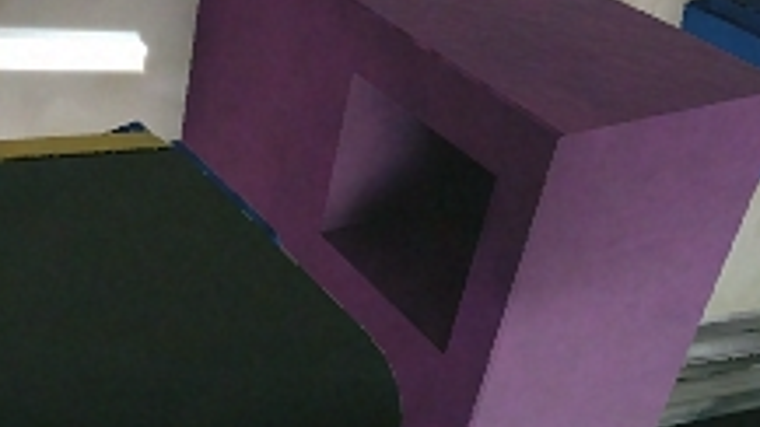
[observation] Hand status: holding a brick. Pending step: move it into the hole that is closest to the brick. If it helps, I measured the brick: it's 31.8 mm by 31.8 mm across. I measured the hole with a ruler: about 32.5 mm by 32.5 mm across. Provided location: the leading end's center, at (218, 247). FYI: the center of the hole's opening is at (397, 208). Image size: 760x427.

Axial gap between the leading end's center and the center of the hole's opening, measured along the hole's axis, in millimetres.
30.2 mm
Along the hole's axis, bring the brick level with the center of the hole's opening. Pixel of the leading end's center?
(378, 211)
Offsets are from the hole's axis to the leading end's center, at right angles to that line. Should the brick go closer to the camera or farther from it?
Closer
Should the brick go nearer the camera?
Yes
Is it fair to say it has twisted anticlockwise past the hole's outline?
No
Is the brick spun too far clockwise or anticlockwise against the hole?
clockwise
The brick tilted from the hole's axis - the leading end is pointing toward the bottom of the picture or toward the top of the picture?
up
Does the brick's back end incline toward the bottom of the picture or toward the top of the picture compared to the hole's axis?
down
